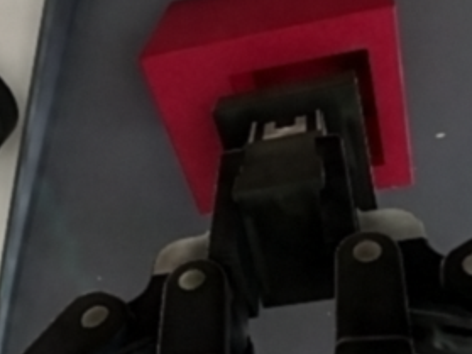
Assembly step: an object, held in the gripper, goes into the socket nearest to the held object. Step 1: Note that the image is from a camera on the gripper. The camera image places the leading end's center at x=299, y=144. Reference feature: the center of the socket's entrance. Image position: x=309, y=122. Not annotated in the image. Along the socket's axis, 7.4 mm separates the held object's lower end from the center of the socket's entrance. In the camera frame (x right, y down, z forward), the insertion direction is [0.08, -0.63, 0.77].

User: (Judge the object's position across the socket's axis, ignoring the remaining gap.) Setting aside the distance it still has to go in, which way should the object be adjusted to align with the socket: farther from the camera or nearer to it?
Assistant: Nearer
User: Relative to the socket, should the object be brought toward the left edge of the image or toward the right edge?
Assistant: It should be brought toward the right edge.
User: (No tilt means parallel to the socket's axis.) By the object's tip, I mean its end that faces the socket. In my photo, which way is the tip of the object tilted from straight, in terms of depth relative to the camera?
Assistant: Away from the camera
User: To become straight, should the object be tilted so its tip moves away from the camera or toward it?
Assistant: It should be tilted so its tip moves toward the camera.
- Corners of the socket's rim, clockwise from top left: x=228, y=75, x=368, y=47, x=384, y=164, x=261, y=184
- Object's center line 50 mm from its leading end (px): x=293, y=225
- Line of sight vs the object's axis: 23°
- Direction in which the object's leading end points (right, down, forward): [0.08, -0.49, 0.87]
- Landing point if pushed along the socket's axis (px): x=299, y=132
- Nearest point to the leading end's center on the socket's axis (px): x=309, y=134
